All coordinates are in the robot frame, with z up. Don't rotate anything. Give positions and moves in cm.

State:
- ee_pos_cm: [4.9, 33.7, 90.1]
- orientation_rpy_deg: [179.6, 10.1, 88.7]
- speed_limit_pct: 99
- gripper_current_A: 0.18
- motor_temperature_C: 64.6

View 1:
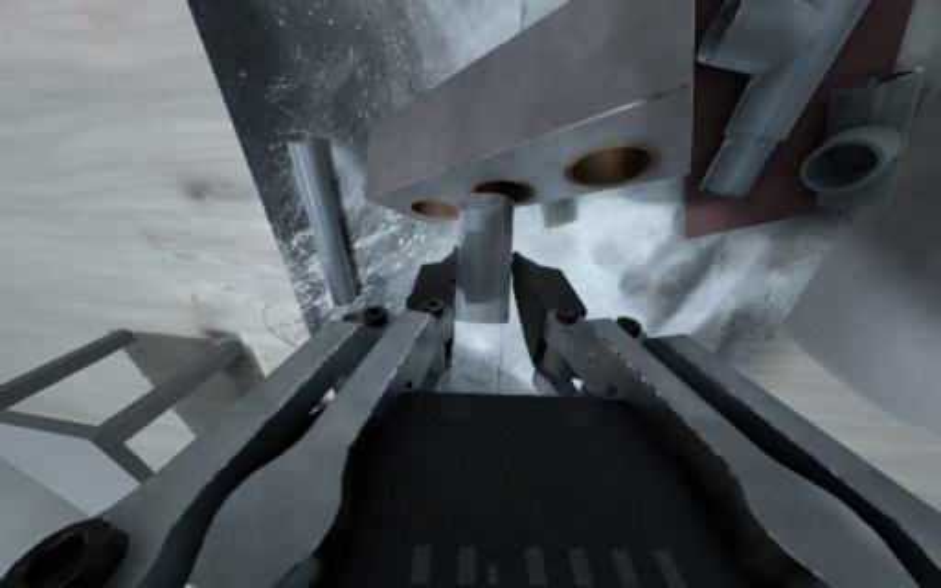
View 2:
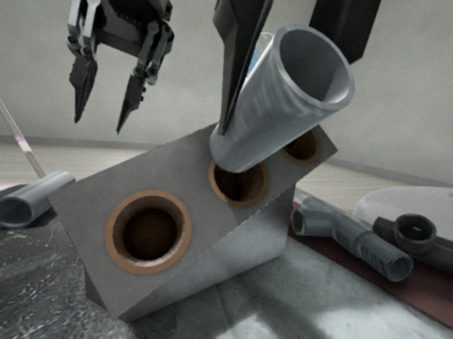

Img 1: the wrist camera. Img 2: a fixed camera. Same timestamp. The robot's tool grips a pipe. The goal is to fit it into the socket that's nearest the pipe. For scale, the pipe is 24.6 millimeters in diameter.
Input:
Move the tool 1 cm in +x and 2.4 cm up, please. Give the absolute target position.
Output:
[5.9, 33.7, 92.5]
